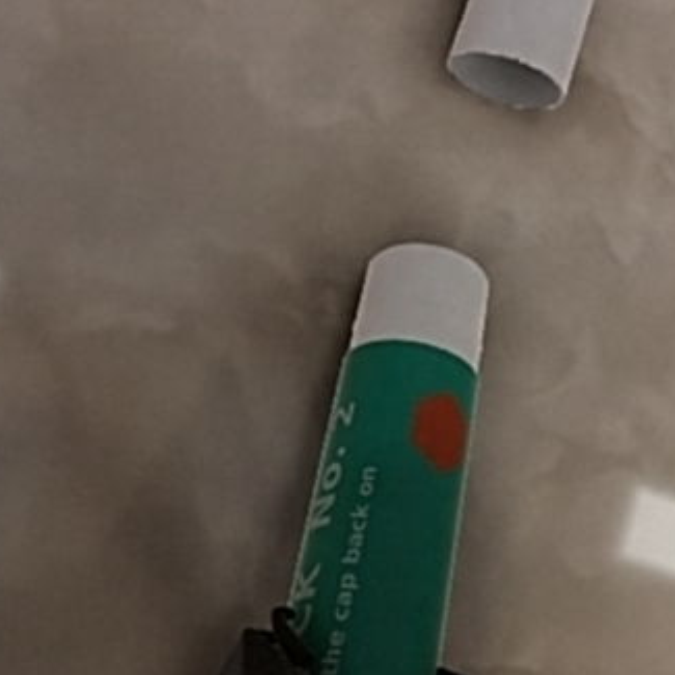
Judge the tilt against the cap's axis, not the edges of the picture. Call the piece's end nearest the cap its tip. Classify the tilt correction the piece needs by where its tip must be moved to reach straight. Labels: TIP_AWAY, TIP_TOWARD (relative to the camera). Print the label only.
TIP_TOWARD

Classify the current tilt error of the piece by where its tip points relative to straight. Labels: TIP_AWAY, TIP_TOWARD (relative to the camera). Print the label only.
TIP_AWAY

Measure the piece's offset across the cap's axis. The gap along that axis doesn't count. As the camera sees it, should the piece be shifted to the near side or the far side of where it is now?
the far side

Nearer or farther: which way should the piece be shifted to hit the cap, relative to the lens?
Farther

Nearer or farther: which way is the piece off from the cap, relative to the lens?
Nearer

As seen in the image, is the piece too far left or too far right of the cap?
Too far left

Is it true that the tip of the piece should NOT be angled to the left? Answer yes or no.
yes

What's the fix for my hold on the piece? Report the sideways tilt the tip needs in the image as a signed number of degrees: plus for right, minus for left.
7°

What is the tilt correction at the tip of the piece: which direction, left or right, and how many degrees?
Right, 7°
